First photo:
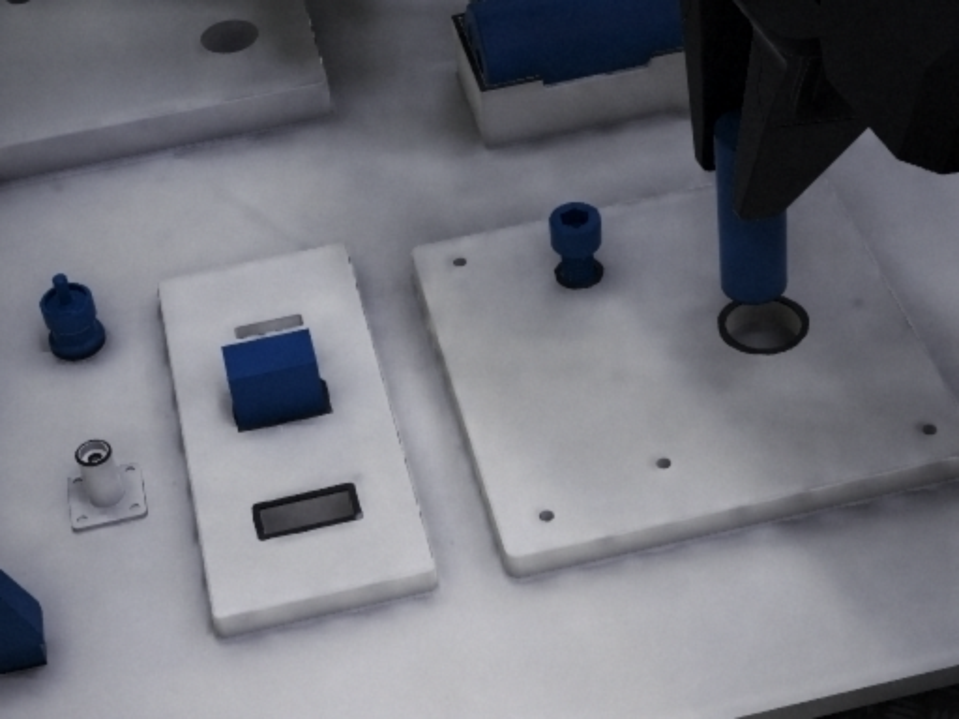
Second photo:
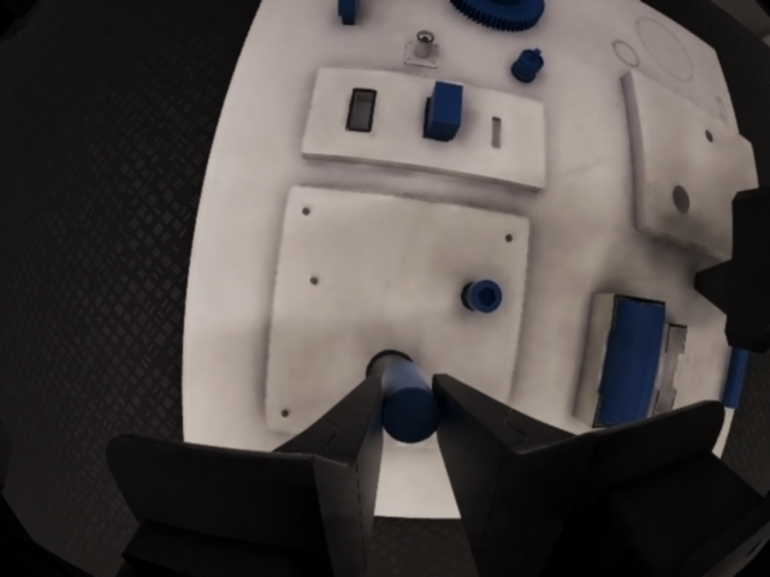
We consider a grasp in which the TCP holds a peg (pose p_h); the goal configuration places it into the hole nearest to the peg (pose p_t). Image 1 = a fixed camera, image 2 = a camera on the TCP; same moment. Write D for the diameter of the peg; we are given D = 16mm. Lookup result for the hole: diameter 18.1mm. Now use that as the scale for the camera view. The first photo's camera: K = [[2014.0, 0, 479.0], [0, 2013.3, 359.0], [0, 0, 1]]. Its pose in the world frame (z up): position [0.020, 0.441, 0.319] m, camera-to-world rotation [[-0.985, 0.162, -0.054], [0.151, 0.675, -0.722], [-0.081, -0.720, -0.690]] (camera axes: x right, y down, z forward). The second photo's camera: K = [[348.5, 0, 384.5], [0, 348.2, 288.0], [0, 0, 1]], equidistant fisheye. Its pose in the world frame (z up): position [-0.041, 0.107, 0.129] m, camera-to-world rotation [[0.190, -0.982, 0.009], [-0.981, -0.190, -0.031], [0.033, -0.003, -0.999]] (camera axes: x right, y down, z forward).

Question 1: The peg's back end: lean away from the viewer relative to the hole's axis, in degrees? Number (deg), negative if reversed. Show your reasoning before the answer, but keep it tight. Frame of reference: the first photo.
Leading end at (753, 283)
20 mm back along its center line: (752, 221)
If it were straight, that would be at (755, 219)
The difference has a component of 2.7 px toward the viewer
At about 2.77 px/mm, that's 2.7 / 2.77 = 1.0 mm
Its back end leans asin(1.0 / 20) = 3° that way, so its leading end points away from the viewer
Final answer: -3

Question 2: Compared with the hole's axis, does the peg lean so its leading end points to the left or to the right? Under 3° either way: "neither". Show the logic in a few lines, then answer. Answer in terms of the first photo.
Leading end at (753, 283)
20 mm back along its center line: (752, 221)
If it were straight, that would be at (755, 219)
The difference has a component of 2.7 px to the left
At about 4.33 px/mm, that's 2.7 / 4.33 = 0.6 mm
Its back end leans asin(0.6 / 20) = 2° that way, so its leading end points to the right
Final answer: neither

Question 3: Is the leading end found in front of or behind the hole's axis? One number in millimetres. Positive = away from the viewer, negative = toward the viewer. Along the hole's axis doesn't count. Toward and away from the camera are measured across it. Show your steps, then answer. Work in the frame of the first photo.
The first photo: leading end at (753, 283), hole at (763, 323)
The second photo: leading end at (402, 379), hole at (391, 375)
Let g be the gap along the axis, d the offset away from the first photo's camera, and s the offset to the right in the first photo
s ≈ -2.4 mm
In the first photo it looks 9.6 mm out along the axis: 0.73 g + 0.68 d = 9.6
In the second photo it looks 3.9 mm across the axis (right is positive): 0.79 d - 0.61 s = 3.9
Solving: g = 10.3 mm, d = 3.1 mm
Final answer: +3.1
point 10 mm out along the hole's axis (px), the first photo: (764, 292)
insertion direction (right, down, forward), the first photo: [0.08, 0.72, 0.69]
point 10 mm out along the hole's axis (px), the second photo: (392, 381)
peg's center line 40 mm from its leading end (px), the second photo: (409, 407)
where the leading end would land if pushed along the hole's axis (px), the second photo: (400, 373)
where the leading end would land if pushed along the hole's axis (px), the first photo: (753, 314)

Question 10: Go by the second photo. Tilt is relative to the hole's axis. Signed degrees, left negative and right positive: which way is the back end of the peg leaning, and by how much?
-2°

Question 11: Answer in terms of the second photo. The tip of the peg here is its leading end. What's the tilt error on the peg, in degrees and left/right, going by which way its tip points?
2° right
